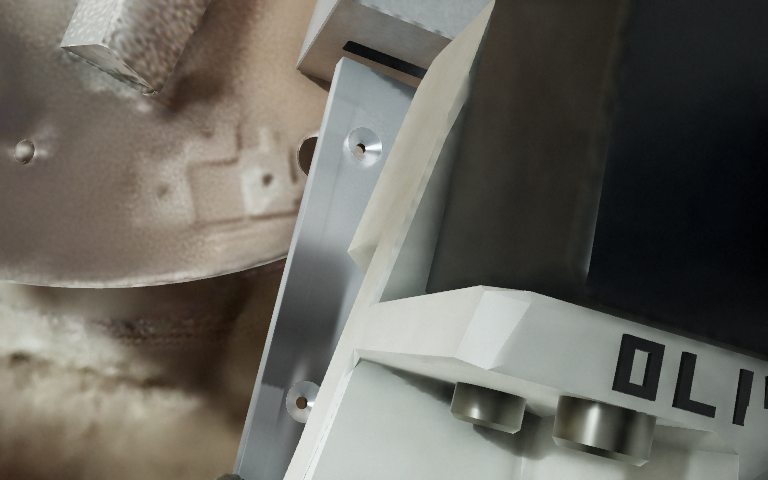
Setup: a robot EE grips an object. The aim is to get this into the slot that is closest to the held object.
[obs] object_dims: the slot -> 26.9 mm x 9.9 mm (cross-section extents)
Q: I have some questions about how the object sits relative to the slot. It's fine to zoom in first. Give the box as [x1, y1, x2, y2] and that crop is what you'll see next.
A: [130, 0, 600, 470]
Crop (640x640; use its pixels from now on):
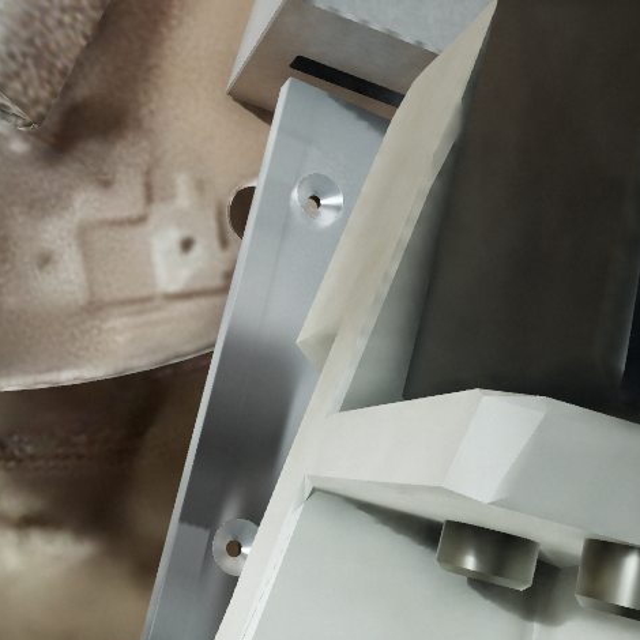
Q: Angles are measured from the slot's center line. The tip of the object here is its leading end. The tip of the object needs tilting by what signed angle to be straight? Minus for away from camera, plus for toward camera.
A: +18°
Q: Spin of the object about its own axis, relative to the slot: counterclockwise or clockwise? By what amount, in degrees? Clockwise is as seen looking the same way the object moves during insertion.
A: Clockwise, 7°
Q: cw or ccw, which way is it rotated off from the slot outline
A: cw
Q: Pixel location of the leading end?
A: (337, 103)
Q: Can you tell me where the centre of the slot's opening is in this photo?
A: (360, 86)
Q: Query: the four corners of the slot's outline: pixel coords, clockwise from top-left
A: (298, 54), (433, 105), (418, 115), (288, 66)
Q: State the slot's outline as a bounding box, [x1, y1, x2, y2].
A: [288, 54, 433, 115]
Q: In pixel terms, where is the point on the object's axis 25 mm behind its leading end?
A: (310, 220)
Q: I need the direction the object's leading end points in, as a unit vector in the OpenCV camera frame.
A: [0.19, -0.91, 0.36]
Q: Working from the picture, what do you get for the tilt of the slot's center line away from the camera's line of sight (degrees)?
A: 74°
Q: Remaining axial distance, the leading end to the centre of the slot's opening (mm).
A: 4.5 mm
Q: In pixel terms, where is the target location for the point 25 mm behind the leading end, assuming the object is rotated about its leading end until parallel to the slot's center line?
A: (298, 230)
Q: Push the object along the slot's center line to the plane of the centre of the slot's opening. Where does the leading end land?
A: (344, 80)
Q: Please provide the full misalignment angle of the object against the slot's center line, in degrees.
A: 18°
